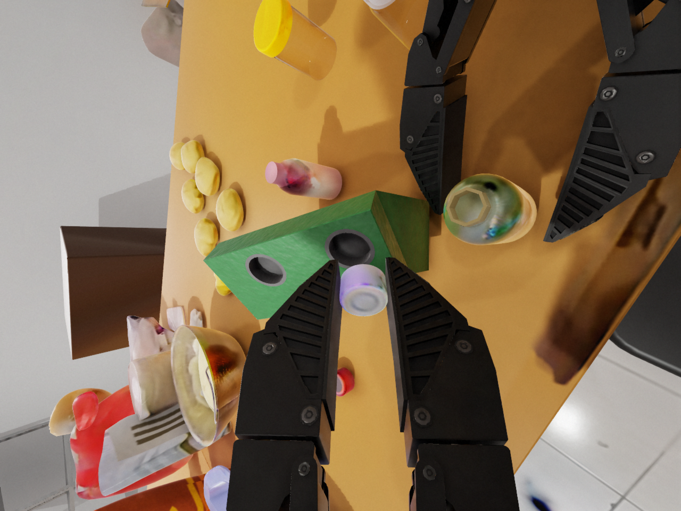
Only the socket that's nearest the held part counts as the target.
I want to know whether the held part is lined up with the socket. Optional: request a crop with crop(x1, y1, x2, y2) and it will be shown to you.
crop(300, 210, 450, 360)
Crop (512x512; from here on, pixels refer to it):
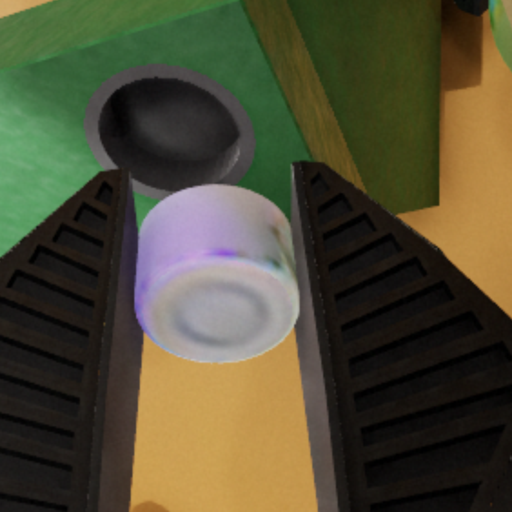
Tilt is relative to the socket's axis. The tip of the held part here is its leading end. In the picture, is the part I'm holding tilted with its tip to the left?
Yes
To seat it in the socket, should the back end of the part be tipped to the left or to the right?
left
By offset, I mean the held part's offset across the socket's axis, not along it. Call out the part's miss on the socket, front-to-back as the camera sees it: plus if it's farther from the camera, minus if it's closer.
-6.1 mm
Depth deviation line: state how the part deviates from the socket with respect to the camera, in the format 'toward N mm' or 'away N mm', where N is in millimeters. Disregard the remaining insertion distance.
toward 6.1 mm
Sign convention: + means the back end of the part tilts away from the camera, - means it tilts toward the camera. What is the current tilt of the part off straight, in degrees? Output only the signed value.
-3
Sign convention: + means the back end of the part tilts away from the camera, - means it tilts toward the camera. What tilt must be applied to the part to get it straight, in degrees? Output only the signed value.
+3
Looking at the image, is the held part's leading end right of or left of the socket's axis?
right
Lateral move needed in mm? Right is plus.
-11.5 mm
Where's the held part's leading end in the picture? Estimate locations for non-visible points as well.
(214, 237)
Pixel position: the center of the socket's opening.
(168, 137)
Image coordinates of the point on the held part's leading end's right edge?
(289, 249)
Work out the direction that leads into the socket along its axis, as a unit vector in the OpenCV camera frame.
[0.21, -0.63, 0.75]
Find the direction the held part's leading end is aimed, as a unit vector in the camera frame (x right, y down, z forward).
[0.05, -0.62, 0.78]
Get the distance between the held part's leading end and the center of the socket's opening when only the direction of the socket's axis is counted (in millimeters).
27.3 mm
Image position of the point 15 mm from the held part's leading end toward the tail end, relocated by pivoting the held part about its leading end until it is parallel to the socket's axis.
(198, 312)
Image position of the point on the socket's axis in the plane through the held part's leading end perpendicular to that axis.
(135, 244)
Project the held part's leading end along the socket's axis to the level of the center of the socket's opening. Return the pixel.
(238, 127)
